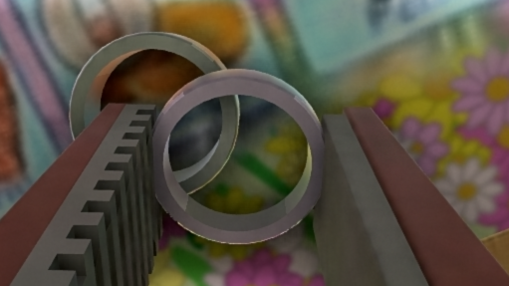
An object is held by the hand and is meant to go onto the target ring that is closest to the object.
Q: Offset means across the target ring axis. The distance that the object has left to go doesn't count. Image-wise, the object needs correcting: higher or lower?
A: Higher
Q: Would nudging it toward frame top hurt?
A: No
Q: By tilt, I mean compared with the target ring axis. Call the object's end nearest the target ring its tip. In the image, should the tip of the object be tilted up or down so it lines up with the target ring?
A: down
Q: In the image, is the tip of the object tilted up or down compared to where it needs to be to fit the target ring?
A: up
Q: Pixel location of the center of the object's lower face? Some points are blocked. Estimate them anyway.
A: (237, 152)
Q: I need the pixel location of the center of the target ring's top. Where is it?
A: (152, 119)
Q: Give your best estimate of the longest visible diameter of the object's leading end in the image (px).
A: 172
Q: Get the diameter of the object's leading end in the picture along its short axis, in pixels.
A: 159
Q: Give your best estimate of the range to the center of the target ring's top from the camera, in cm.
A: 7.6 cm
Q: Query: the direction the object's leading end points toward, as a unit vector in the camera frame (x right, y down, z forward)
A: [0.03, -0.36, 0.93]
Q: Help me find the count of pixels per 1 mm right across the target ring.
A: 7.0
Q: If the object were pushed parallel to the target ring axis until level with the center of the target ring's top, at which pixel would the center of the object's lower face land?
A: (238, 149)
